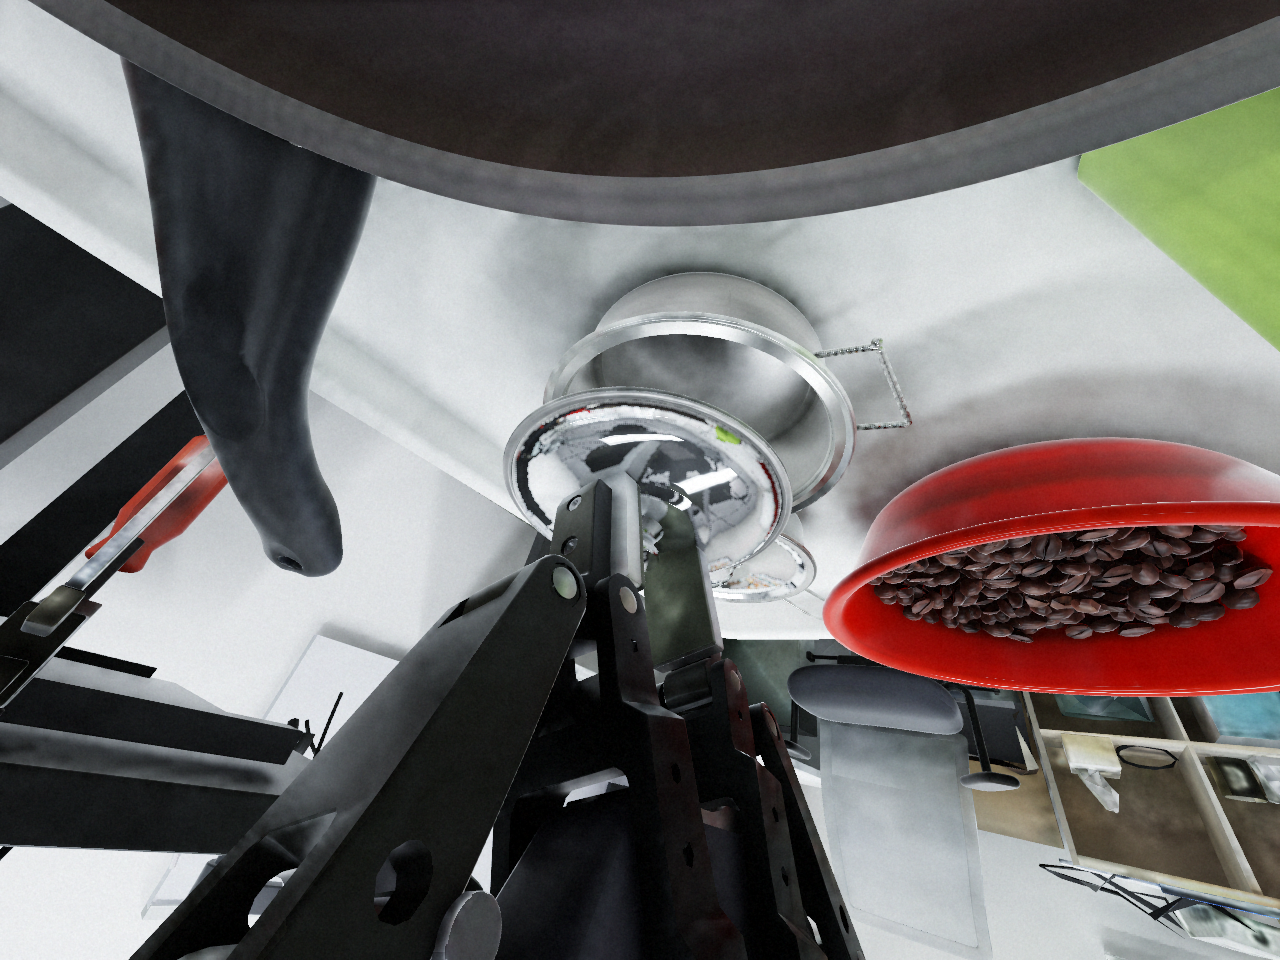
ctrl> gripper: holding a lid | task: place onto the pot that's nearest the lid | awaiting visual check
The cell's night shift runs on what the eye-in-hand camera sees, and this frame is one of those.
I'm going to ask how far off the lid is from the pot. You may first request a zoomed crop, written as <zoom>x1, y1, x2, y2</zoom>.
<zoom>230, 90, 930, 790</zoom>
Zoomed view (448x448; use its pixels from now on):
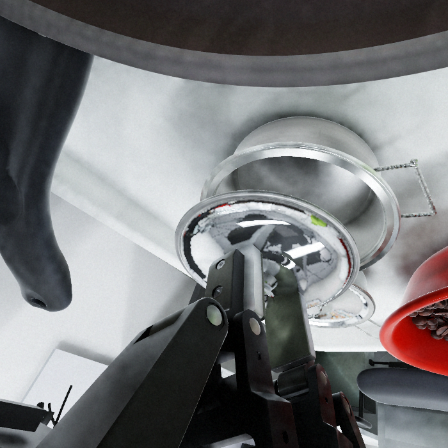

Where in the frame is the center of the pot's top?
(293, 230)

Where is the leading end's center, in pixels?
(264, 262)

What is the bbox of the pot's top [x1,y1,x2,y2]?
[199, 143, 401, 279]

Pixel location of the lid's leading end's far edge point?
(257, 306)

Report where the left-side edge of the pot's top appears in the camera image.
(199, 210)

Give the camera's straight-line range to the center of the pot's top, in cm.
14.4 cm

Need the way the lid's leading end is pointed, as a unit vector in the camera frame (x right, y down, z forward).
[0.15, -0.75, 0.64]

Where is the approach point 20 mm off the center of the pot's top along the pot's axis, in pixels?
(287, 261)

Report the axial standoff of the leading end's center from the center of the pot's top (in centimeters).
1.69 cm

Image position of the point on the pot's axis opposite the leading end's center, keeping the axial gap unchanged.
(288, 256)

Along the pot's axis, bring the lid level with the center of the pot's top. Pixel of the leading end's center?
(270, 237)

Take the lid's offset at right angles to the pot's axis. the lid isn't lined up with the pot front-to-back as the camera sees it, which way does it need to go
forward, toward the camera

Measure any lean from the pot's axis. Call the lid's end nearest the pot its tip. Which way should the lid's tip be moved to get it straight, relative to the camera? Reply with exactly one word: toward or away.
toward

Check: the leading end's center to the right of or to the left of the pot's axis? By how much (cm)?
Left, 1.13 cm

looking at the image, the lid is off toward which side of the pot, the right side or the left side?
the left side
